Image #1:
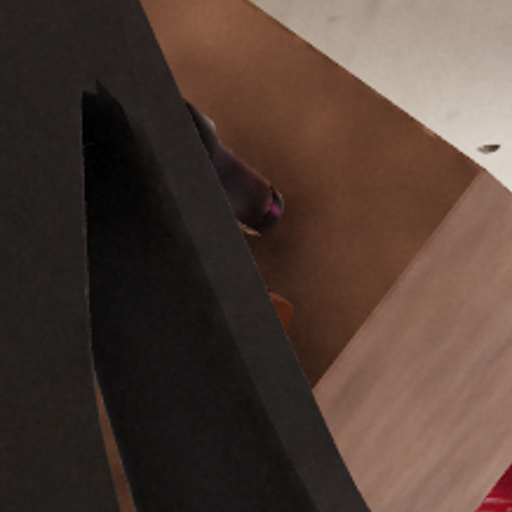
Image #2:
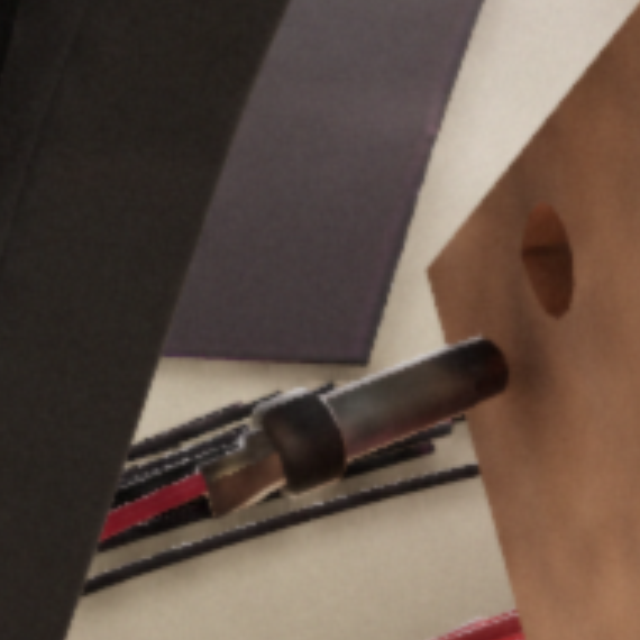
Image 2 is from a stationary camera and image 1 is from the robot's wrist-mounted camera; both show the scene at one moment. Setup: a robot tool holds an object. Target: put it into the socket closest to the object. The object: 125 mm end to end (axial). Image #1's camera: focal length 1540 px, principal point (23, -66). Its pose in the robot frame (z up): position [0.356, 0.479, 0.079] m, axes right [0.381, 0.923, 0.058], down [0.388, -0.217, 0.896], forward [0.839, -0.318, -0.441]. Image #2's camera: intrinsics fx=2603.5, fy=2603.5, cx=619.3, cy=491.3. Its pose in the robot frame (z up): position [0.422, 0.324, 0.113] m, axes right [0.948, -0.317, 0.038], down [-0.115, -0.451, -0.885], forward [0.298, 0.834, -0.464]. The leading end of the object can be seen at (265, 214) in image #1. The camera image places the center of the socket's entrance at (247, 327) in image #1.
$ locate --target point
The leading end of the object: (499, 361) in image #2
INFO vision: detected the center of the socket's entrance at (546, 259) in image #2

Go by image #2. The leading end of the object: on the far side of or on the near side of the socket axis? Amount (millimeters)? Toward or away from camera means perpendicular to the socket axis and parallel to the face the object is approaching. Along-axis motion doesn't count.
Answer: 5.8 mm to the far side
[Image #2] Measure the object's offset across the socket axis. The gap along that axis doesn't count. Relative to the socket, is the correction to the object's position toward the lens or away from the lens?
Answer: Toward the lens
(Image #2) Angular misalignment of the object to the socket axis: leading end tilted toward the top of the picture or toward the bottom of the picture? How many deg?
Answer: 12° up
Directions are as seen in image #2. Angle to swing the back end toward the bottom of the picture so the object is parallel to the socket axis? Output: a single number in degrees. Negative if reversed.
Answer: -12
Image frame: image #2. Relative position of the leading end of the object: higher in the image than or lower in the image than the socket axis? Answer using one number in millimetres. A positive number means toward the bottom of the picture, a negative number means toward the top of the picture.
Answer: +5.3
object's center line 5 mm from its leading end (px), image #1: (230, 186)
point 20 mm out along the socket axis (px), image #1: (119, 276)
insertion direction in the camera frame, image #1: [0.50, 0.36, 0.79]
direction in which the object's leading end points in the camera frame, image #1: [0.57, 0.50, 0.65]
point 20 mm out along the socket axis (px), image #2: (201, 310)
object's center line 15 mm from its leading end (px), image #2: (265, 456)
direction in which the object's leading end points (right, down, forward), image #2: [0.85, -0.37, 0.37]
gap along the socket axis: 1.5 mm
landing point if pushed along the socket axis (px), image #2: (522, 357)
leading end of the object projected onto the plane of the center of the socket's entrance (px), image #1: (272, 218)
